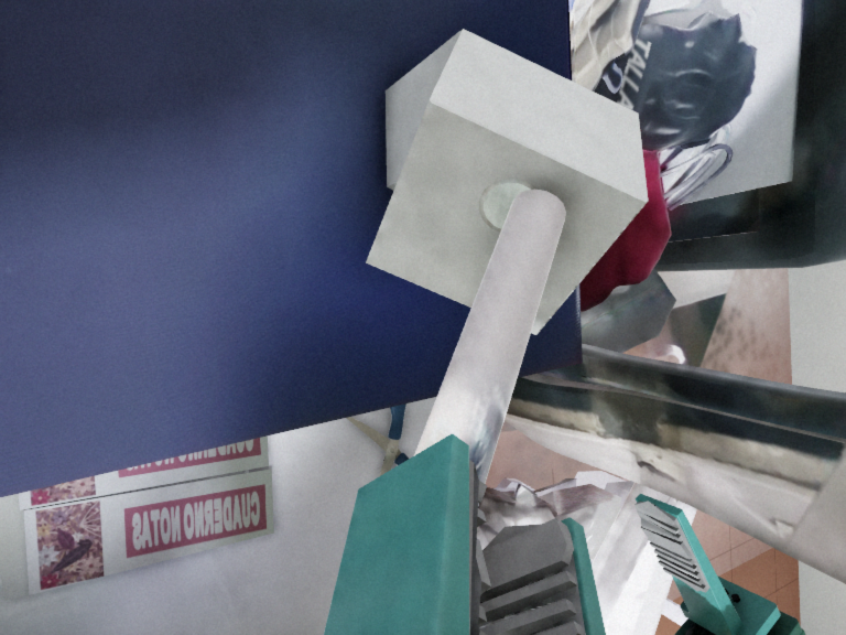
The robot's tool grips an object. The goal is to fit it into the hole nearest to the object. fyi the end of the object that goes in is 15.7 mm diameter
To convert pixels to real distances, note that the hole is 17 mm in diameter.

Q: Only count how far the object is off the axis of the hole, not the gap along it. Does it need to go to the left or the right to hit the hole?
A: left
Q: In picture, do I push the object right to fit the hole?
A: No
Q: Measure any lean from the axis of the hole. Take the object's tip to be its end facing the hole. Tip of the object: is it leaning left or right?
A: Right.
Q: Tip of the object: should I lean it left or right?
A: Left.
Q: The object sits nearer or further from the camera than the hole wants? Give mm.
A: Nearer, 3.0 mm.
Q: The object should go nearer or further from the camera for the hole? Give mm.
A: Further, 3.0 mm.
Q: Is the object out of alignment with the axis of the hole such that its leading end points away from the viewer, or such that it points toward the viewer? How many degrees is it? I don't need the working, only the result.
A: 9° toward
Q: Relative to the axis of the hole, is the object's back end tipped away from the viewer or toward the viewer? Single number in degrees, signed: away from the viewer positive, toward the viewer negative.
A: 9
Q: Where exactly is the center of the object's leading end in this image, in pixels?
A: (538, 211)
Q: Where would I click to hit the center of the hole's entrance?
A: (511, 207)
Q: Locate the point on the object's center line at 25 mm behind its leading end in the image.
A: (516, 273)
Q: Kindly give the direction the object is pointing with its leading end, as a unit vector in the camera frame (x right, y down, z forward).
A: [0.34, -0.77, 0.54]
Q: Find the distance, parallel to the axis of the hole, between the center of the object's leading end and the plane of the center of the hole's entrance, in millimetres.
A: 4.4 mm
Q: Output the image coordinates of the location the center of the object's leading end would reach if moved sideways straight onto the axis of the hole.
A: (509, 216)
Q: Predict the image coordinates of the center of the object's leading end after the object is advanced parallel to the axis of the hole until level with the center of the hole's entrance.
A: (539, 202)
